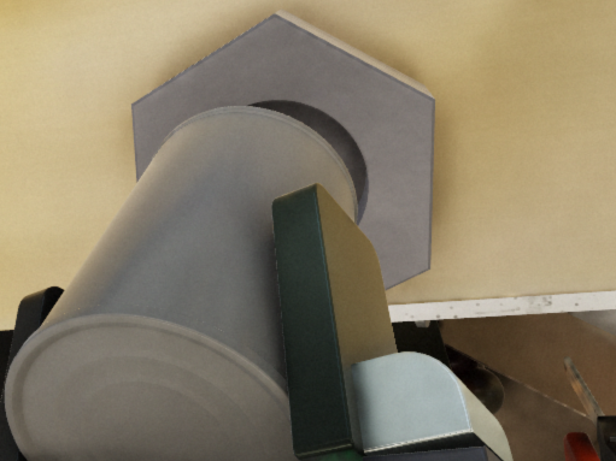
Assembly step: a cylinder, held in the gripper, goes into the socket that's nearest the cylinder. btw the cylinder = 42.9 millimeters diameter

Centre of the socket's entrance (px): [278, 186]
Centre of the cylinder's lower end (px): [249, 202]
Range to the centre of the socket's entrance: 18.5 cm
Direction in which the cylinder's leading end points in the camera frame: [0.27, -0.44, 0.86]
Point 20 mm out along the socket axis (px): [272, 211]
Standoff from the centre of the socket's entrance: 39.4 mm
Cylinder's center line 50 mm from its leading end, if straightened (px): [206, 316]
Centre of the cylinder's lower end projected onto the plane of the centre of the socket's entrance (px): [266, 155]
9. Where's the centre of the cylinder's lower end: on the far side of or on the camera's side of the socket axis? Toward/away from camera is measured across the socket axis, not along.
Camera's side
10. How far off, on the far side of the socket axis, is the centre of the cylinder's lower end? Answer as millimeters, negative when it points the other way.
-7.0
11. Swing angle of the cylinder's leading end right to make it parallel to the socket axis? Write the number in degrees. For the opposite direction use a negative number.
-1
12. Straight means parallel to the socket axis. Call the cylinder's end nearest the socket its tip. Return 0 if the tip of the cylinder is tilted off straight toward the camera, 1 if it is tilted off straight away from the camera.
0
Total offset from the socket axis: 8.7 mm
